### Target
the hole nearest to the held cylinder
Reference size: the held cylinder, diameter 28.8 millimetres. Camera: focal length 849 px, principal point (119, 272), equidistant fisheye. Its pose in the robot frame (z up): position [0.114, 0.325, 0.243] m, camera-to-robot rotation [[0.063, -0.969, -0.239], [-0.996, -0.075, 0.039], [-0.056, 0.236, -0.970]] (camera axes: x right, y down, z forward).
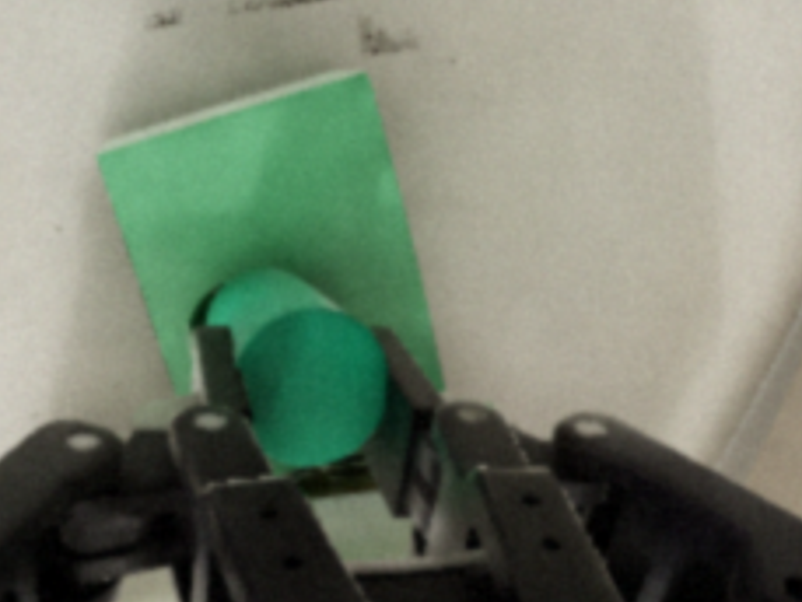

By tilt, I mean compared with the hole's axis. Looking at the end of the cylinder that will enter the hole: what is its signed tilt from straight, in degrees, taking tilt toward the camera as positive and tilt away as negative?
-6°
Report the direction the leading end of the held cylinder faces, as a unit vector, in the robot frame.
[-0.12, 0.02, -0.99]
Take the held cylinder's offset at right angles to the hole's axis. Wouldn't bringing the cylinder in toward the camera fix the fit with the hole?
No
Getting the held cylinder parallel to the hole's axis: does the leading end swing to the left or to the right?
Right
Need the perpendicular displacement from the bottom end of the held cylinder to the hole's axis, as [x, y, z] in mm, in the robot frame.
[-3.8, 3.4, 0.0]
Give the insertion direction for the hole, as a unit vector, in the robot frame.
[0.00, 0.00, -1.00]
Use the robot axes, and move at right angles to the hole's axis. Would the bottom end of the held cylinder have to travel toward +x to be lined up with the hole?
No
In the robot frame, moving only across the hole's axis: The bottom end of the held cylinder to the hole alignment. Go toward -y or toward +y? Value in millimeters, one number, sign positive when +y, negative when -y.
3.4
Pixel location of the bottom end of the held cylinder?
(264, 327)
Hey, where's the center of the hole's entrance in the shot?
(247, 336)
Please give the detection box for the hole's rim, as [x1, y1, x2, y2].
[187, 277, 307, 391]
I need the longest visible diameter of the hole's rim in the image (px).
120 px
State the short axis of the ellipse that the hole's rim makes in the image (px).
113 px
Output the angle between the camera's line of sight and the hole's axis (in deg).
19°
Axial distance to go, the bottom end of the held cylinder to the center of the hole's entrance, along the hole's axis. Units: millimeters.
Hard to tell from this far: probably 0 to 13 mm. A closer look would help.
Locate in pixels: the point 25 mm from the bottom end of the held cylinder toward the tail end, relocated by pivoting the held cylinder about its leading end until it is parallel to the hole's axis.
(276, 361)
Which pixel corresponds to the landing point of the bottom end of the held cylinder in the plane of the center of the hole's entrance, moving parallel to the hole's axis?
(262, 322)
